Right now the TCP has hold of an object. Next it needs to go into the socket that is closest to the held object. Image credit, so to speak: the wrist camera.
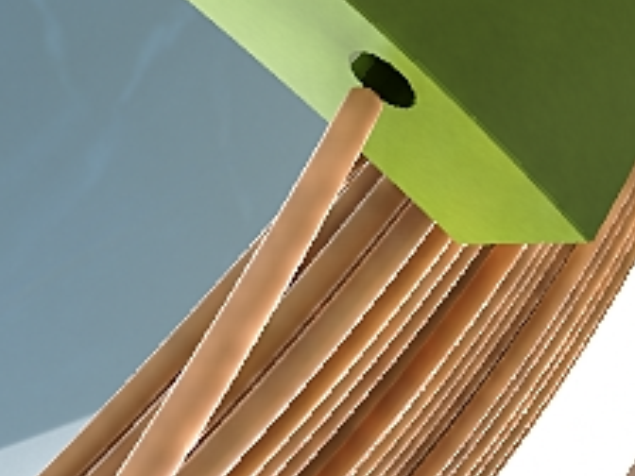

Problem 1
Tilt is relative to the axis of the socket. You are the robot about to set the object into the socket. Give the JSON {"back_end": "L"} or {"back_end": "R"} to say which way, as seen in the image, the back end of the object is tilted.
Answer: {"back_end": "R"}
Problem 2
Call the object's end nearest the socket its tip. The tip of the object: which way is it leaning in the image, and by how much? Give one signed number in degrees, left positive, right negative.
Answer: 9°
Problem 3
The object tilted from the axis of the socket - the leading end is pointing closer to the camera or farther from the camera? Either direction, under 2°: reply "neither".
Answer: neither
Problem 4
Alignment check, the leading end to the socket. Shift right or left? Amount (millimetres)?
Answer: right, 0.3 mm
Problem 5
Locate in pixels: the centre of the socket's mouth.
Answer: [381, 80]
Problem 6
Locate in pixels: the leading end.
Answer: [368, 93]
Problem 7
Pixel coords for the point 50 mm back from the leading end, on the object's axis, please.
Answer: [179, 422]
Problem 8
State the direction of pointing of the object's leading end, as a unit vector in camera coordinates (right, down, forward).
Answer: [0.52, -0.85, 0.13]
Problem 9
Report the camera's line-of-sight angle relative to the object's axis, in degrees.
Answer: 68°
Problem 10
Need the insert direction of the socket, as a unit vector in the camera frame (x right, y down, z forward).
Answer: [0.64, -0.75, 0.13]
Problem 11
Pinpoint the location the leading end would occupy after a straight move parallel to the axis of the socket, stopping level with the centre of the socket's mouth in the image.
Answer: [379, 79]
